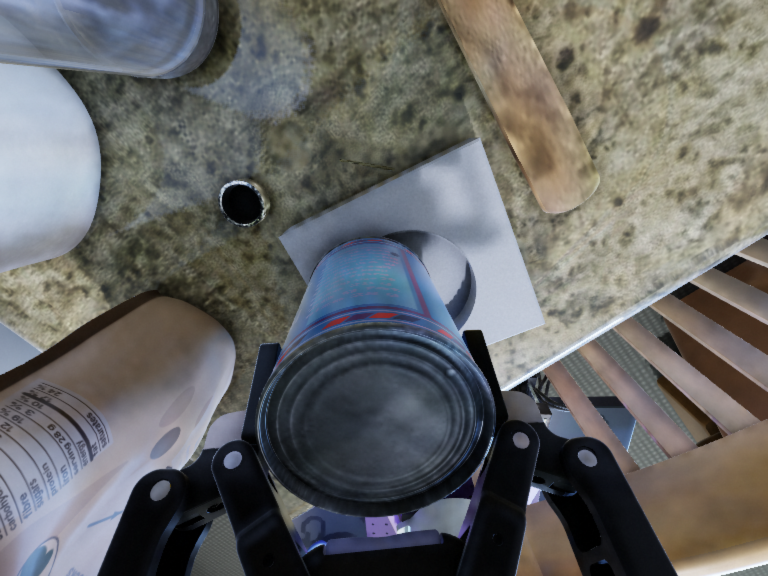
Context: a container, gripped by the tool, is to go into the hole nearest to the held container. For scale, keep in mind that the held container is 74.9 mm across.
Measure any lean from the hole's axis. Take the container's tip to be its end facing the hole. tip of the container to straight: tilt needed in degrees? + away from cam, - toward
-2°
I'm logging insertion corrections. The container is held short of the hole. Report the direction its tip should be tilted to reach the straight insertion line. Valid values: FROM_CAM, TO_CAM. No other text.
TO_CAM
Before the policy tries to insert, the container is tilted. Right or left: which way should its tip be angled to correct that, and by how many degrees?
Right, 5 degrees
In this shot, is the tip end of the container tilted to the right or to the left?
It's tilted to the left.
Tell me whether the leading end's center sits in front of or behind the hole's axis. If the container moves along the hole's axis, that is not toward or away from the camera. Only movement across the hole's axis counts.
Behind
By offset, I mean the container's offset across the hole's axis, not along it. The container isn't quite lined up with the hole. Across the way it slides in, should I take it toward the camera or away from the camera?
toward
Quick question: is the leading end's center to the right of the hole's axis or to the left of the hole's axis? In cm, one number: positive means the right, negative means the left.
-2.4
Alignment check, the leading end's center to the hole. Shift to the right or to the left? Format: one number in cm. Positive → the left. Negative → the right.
-2.4
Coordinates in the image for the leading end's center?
[370, 296]
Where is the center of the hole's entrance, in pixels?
[410, 294]
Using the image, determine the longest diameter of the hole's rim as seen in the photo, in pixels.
131 px
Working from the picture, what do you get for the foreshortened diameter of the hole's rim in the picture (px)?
119 px
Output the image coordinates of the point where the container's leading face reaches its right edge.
[432, 297]
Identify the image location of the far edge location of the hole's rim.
[406, 350]
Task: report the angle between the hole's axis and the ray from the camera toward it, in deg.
24°
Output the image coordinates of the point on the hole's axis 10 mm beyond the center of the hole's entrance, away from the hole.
[410, 301]
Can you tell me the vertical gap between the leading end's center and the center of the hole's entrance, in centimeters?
0.3 cm
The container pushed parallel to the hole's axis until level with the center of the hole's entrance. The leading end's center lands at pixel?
[371, 294]
